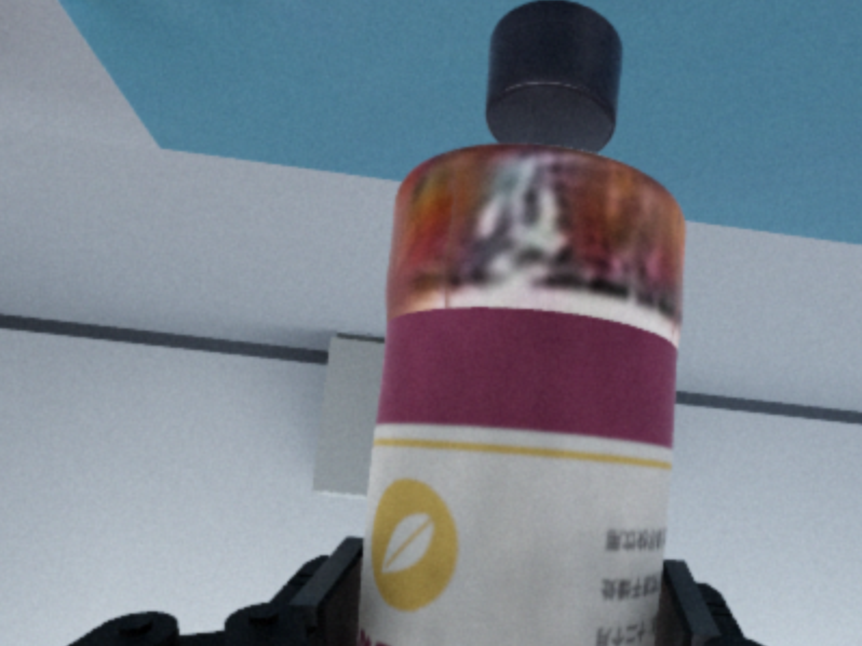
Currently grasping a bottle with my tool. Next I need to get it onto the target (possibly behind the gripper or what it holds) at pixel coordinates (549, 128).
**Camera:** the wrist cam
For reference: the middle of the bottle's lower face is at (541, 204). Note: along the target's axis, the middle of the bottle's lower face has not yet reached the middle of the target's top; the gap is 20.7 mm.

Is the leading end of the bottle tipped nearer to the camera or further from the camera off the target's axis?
Nearer
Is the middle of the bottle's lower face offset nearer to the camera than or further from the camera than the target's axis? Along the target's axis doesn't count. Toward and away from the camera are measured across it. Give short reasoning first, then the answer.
Leading end at (541, 204), target at (549, 128)
Gap along the axis ≈ 20.7 mm
Pushed straight on, it lands at (549, 117)
Its miss has a component of 11.6 px nearer to the camera
Scale that way ≈ 2.84 px/mm
Offset = 11.6 / 2.84 = 4.1 mm
Answer: Nearer
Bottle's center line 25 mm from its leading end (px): (531, 318)
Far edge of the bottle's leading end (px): (537, 250)
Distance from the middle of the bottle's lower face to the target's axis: 4.1 mm
